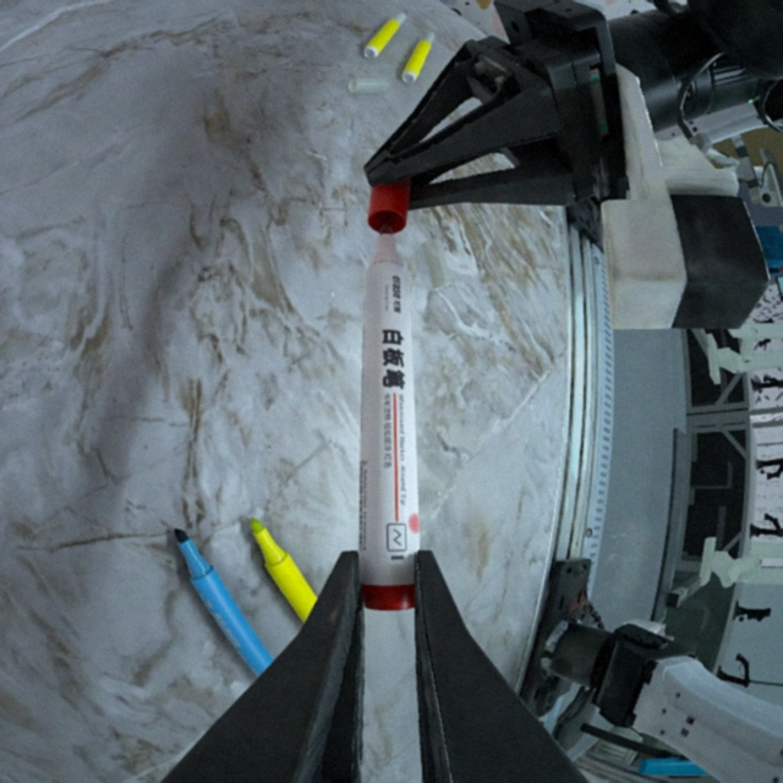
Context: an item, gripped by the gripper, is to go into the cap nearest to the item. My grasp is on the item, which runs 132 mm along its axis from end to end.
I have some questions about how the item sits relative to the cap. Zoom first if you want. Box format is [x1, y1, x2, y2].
[330, 180, 460, 310]
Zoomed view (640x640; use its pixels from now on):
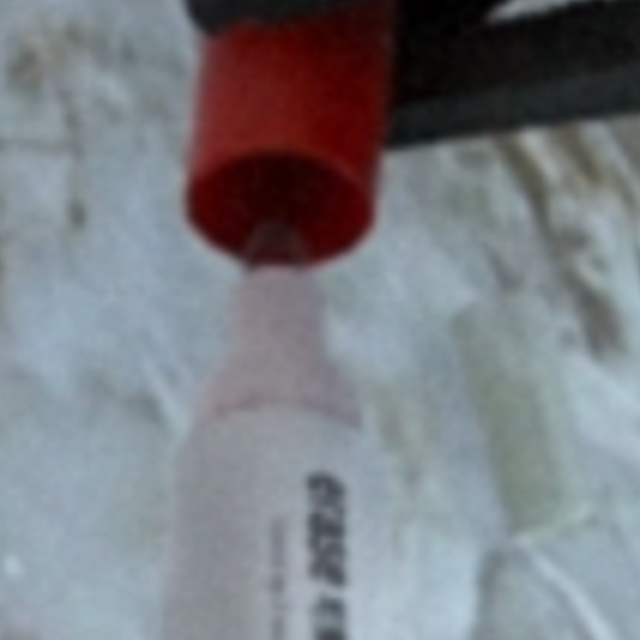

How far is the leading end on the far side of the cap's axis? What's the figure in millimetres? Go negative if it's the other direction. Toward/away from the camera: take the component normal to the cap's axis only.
-0.5

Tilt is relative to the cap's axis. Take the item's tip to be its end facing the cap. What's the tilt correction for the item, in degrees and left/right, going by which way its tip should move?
4° right

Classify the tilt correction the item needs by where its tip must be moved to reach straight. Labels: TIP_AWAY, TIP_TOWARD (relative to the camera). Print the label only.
TIP_TOWARD
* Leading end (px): (275, 230)
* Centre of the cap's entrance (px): (279, 209)
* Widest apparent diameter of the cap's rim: 166 px
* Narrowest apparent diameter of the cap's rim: 108 px
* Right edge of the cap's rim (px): (362, 216)
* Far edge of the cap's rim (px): (274, 261)
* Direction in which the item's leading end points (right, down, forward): [-0.01, -0.92, 0.39]
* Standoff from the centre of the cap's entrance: 2.8 mm
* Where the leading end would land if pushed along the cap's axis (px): (277, 205)
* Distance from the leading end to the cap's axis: 0.5 mm
